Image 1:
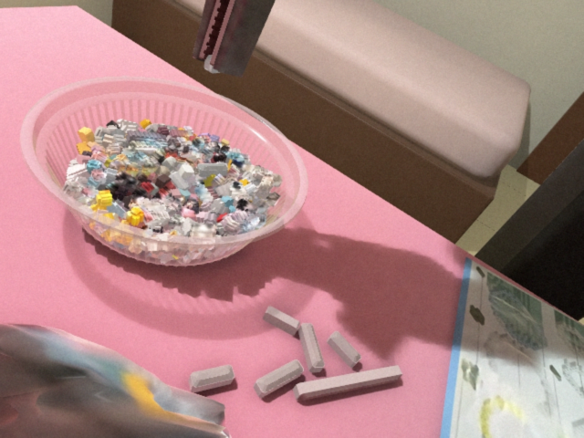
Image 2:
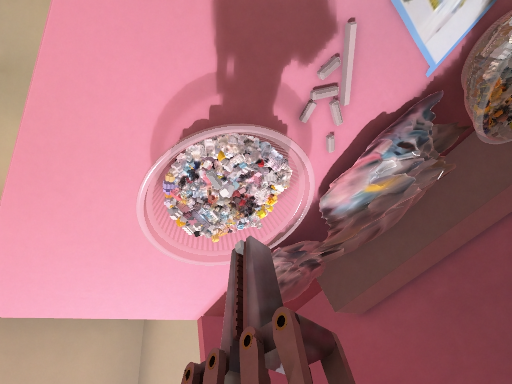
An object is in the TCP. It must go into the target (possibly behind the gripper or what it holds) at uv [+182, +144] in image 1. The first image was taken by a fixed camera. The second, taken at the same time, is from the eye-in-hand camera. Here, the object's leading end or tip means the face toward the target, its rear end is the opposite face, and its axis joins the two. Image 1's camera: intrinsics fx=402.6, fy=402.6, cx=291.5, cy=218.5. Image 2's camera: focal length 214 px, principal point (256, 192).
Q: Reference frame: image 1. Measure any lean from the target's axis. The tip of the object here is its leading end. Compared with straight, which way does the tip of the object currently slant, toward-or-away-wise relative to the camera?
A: Toward the camera
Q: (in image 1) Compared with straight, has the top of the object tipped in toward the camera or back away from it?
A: It has tipped 5.5 degrees back away from the camera.
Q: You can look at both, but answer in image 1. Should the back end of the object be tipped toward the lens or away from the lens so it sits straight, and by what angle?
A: Toward the lens, 5.5°
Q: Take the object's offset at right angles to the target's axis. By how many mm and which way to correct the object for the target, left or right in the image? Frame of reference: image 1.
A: 11.3 mm left
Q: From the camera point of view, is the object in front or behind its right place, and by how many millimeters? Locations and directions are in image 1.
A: Behind, 2.6 mm
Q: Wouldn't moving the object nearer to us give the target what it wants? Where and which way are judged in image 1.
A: Yes
